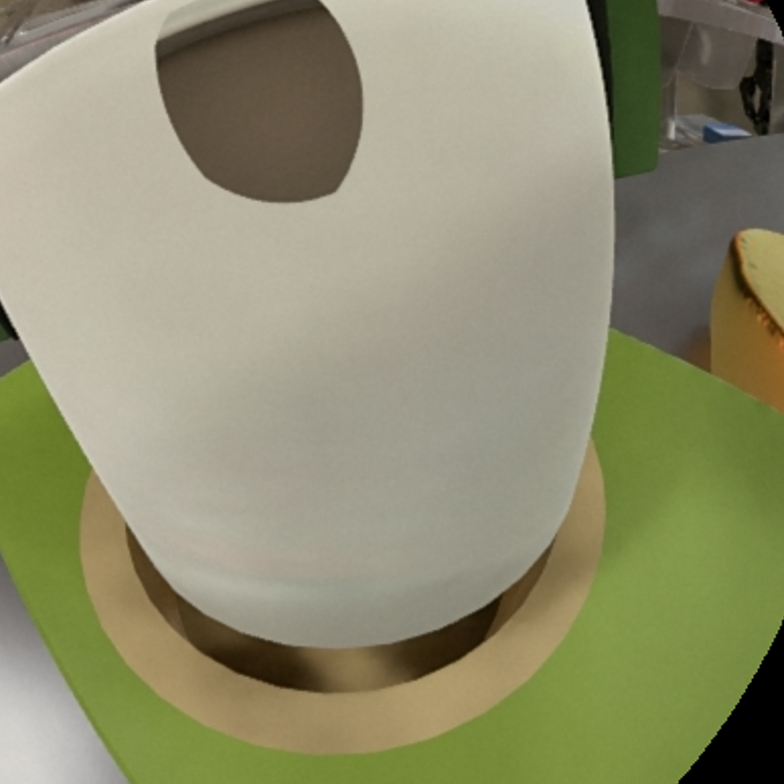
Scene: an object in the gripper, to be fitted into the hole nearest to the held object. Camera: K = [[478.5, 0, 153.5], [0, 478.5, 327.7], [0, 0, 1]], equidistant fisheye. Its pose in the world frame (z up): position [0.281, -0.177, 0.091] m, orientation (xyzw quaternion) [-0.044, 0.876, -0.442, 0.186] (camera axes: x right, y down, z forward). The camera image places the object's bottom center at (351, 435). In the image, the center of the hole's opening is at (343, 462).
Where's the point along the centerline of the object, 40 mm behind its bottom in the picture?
(270, 106)
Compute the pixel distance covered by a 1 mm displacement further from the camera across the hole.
5.8
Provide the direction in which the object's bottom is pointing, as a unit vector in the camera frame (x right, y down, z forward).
[0.35, 0.85, 0.39]
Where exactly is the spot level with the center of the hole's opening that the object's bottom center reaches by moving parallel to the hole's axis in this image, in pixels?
(351, 464)
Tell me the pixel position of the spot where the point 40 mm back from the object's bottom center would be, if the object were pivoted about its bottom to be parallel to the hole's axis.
(320, 103)
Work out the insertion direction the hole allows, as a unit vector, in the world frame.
[0.00, 0.00, -1.00]
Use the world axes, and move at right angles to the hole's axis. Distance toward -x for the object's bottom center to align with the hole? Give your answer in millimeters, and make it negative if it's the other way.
-1.2
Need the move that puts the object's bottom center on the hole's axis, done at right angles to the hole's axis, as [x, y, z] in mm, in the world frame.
[1.2, -0.5, 0.0]
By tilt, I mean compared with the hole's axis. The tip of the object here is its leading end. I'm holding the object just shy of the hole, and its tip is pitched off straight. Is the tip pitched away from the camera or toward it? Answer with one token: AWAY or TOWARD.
TOWARD
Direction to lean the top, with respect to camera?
Toward the camera.
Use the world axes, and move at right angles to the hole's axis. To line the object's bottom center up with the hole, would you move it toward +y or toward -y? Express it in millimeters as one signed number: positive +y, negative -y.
-0.5
